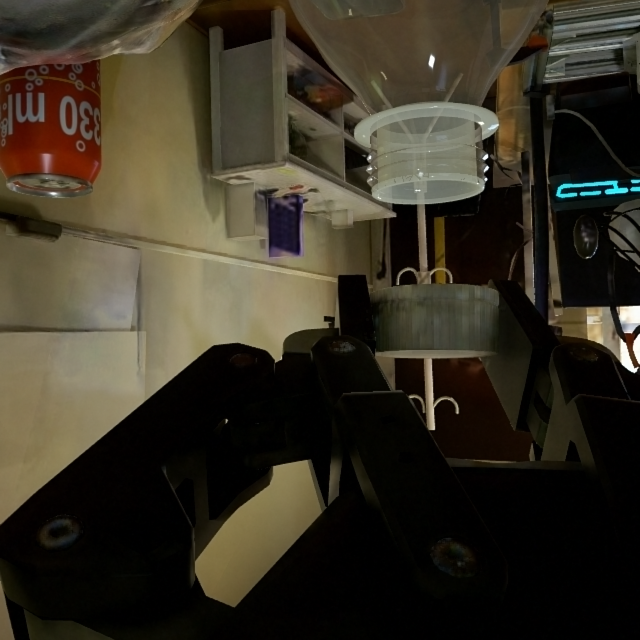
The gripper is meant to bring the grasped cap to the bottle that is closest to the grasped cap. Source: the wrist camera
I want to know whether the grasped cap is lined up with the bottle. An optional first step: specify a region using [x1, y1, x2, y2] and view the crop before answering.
[290, 150, 560, 420]
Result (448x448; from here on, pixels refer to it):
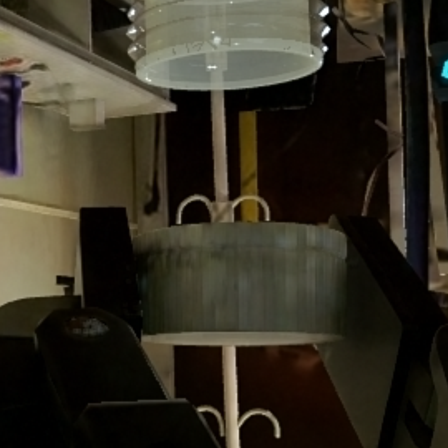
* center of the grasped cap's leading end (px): (237, 238)
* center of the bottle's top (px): (228, 71)
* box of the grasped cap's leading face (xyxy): [131, 220, 345, 254]
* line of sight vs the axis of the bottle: 78°
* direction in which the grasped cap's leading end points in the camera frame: [0.01, -0.99, 0.12]
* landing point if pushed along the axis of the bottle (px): (232, 86)
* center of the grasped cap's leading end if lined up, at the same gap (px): (233, 233)
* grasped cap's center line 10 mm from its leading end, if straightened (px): (239, 308)

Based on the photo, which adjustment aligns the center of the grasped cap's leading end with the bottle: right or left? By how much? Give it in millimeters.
0.5 mm left

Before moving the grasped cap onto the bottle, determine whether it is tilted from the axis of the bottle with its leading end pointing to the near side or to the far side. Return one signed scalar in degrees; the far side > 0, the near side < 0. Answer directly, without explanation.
5

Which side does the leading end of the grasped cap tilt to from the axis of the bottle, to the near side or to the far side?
far side

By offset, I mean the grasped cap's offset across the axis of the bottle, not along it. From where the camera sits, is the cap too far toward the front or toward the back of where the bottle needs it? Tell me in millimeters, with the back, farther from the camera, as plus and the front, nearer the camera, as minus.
+10.6 mm

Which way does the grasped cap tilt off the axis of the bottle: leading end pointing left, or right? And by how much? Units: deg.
1° right
